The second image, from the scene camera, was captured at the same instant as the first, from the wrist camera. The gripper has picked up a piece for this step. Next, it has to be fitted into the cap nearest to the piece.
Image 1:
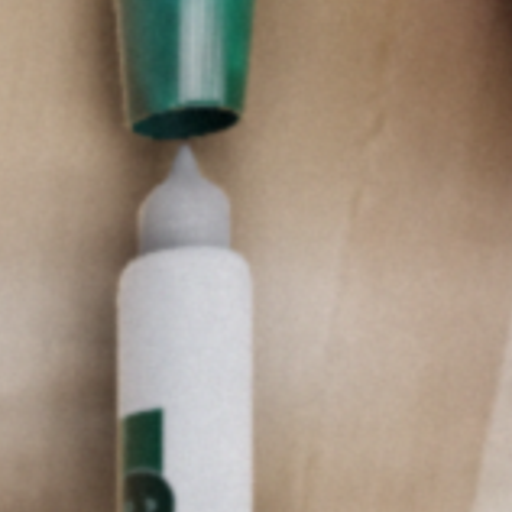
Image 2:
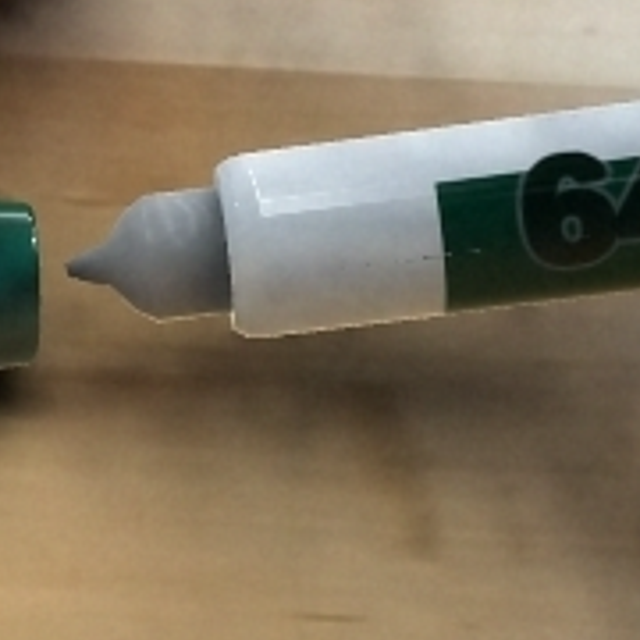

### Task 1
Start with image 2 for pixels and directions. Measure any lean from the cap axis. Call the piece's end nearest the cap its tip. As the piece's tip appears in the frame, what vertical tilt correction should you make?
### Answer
Tip tilted up
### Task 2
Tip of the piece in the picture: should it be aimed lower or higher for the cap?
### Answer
higher
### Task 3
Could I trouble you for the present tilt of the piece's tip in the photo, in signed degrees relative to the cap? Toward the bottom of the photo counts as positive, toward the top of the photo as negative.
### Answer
+6°
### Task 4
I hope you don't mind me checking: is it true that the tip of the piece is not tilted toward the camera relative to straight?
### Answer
Yes
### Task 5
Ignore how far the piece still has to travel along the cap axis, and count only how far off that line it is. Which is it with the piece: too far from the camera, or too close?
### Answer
Too close to the camera, 1.4 mm.
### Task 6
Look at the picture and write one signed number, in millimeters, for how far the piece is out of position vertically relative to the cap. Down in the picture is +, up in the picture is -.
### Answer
-1.2 mm
